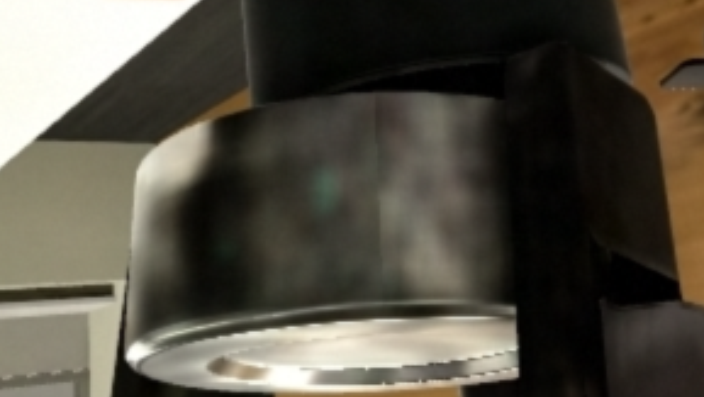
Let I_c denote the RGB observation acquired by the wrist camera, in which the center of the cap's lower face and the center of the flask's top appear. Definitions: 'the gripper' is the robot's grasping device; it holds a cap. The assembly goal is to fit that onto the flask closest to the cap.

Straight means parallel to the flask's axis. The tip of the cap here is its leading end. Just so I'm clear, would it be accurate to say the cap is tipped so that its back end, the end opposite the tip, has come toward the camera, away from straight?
Yes
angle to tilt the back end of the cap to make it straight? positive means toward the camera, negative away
-7°
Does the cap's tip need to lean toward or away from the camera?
It needs to lean toward the camera.
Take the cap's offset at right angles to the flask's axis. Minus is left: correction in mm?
10 mm
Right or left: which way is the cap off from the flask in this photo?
It's off to the left.
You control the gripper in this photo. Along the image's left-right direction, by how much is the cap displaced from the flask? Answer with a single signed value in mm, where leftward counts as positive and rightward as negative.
+10 mm
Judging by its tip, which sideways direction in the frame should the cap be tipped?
Left
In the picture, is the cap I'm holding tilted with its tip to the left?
No
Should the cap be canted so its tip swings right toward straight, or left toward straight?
Left
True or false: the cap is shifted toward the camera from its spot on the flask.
True
